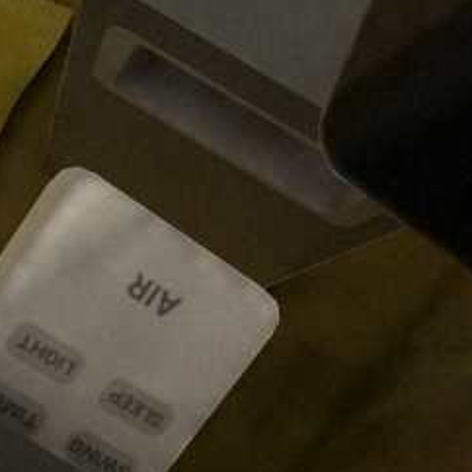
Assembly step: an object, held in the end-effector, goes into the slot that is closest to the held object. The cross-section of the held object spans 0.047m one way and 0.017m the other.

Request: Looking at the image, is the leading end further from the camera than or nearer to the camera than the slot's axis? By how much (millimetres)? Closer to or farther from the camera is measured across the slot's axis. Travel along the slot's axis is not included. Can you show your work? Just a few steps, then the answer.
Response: Leading end at x=179, y=231, slot at x=235, y=133
Gap along the axis ≈ 21.7 mm
Pushed straight in, it lands at x=237, y=133
Its miss has a component of 0.7 px nearer to the camera
Scale that way ≈ 2.59 px/mm
Offset = 0.7 / 2.59 = 0.3 mm
Final answer: 0.3 mm nearer

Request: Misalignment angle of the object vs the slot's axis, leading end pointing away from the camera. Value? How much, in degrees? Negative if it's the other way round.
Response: -19

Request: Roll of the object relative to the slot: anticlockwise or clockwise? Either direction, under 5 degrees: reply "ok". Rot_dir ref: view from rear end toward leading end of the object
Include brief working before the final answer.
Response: Across its leading end, its midline runs from x=81, y=164 to x=270, y=293
Matched to the slot, that would run from x=79, y=162 to x=280, y=300
So it's rolled about 16° clockwise
Final answer: clockwise

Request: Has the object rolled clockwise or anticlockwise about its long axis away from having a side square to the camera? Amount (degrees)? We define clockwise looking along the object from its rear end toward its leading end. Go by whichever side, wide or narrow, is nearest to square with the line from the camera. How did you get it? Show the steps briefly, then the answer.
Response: Across its leading end, its midline runs from x=81, y=164 to x=270, y=293
Square to the camera, that would run from x=80, y=163 to x=281, y=301
So it's rolled about 21° clockwise
Final answer: 21 degrees clockwise

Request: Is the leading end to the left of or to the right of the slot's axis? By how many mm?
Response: 0.2 mm right

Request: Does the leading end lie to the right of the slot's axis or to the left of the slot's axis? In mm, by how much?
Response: 0.2 mm right
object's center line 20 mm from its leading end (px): x=114, y=321
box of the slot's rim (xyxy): [110, 37, 381, 217]
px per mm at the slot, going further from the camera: 2.6
